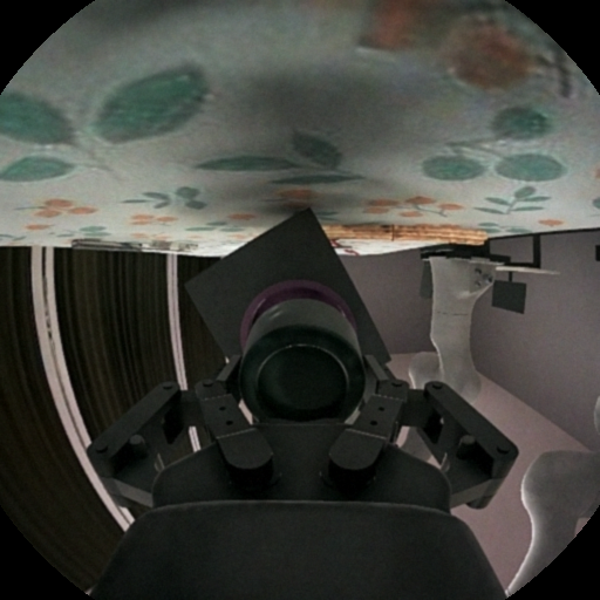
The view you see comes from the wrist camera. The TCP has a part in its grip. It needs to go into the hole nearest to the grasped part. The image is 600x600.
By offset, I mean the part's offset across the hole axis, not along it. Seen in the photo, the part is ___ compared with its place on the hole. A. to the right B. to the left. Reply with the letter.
A
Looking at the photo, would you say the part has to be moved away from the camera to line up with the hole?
No
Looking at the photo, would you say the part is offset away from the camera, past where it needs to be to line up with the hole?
Yes
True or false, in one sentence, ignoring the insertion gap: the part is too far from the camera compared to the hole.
True, it is too far from the camera.
